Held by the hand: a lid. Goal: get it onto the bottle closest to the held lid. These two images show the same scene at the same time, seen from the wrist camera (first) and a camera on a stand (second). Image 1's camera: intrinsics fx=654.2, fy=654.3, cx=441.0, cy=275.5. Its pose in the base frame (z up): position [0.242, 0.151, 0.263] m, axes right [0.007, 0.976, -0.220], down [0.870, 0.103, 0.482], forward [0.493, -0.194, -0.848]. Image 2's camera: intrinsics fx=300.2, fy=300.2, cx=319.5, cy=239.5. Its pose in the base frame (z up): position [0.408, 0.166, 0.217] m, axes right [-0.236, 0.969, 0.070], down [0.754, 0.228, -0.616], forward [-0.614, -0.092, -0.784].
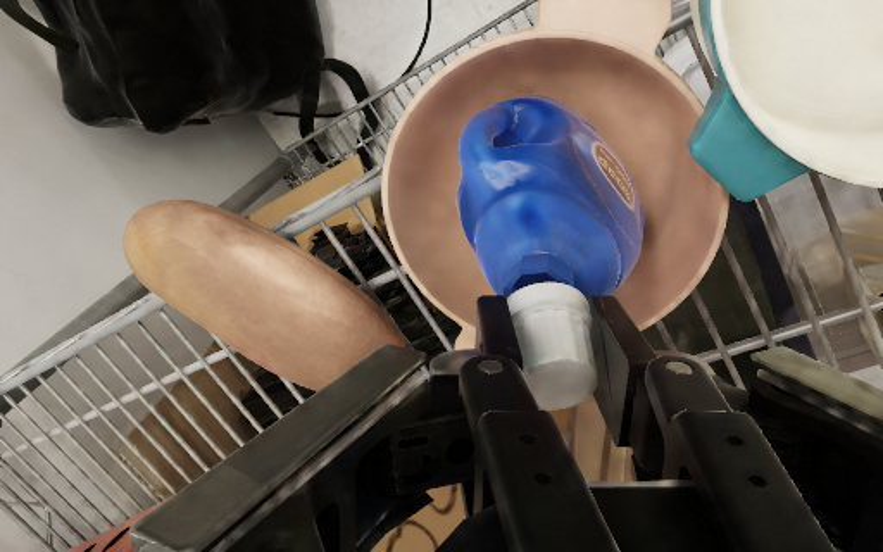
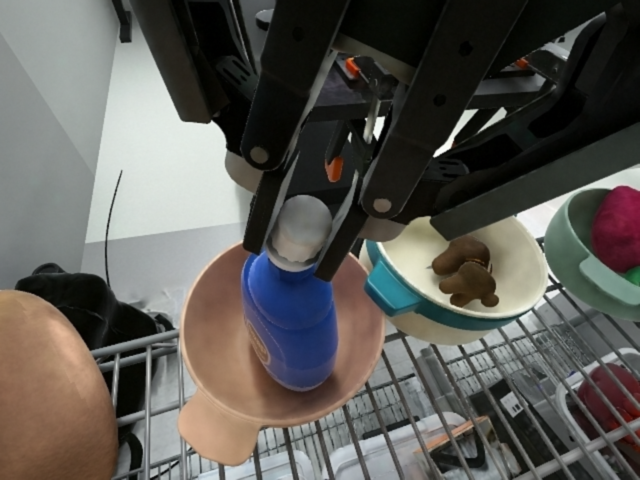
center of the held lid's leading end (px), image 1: (541,315)
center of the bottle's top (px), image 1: (538,298)
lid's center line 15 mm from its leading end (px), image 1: (551,359)
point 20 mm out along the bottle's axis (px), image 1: (530,340)
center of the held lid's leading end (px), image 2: (293,243)
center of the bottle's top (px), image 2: (290,252)
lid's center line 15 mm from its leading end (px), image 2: (301,229)
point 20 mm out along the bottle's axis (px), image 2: (290,222)
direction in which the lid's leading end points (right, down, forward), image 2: [-0.26, 0.34, 0.90]
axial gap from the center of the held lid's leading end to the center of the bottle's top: 0.77 cm
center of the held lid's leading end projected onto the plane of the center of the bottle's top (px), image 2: (293,254)
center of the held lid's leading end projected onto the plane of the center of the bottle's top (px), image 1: (544,300)
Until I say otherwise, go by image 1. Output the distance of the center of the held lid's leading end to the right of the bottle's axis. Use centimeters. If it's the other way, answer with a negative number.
+0.17
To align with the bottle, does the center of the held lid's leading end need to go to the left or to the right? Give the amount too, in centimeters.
0.17 cm left
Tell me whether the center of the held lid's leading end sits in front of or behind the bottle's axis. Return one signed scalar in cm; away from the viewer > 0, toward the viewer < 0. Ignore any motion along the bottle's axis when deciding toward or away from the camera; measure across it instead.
+0.02
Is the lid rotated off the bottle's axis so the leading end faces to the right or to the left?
left
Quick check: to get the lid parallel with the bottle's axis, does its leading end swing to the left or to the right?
right
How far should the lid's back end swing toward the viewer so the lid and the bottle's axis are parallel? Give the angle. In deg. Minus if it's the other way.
+13
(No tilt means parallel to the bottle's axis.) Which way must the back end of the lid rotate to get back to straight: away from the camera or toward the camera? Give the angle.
Toward the camera, 13°
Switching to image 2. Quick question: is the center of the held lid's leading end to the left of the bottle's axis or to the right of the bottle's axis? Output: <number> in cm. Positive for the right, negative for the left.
+0.15
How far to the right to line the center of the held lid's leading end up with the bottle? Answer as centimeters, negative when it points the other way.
-0.15
